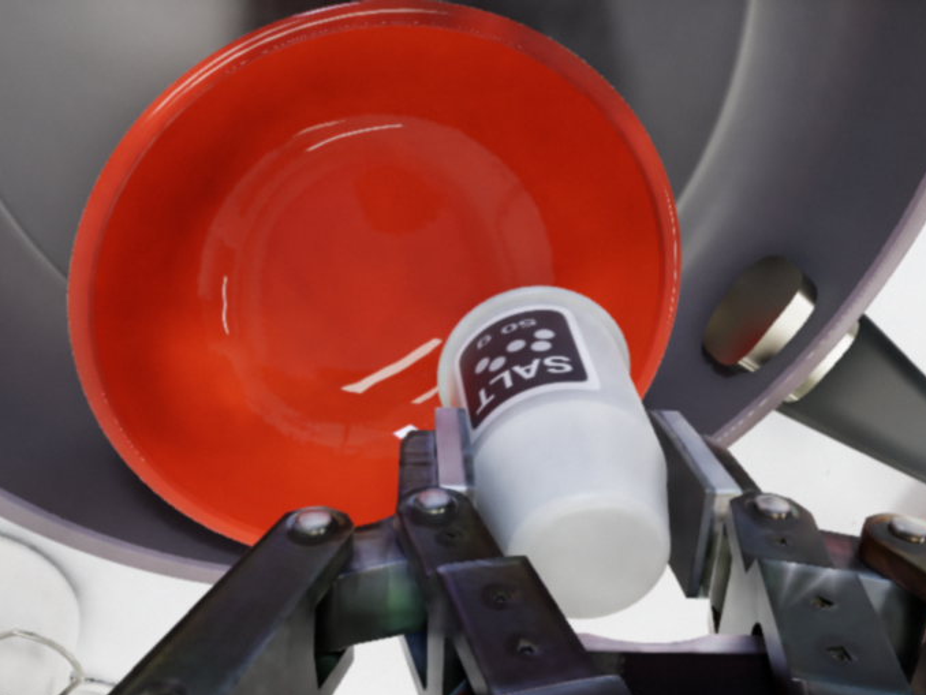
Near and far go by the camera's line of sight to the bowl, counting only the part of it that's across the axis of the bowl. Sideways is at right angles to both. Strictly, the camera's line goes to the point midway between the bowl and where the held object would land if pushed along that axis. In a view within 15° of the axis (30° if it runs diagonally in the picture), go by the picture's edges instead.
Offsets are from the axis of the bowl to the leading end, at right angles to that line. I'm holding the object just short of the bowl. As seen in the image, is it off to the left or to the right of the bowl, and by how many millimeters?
To the right, 26.7 mm

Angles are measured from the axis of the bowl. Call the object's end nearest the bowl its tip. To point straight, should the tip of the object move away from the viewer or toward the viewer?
toward

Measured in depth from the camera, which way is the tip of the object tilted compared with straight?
Away from the camera

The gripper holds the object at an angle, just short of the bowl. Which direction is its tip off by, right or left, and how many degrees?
Right, 8 degrees

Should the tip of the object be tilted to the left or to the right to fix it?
The tip should be tilted to the left.

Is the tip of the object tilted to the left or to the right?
The tip is tilted to the right.
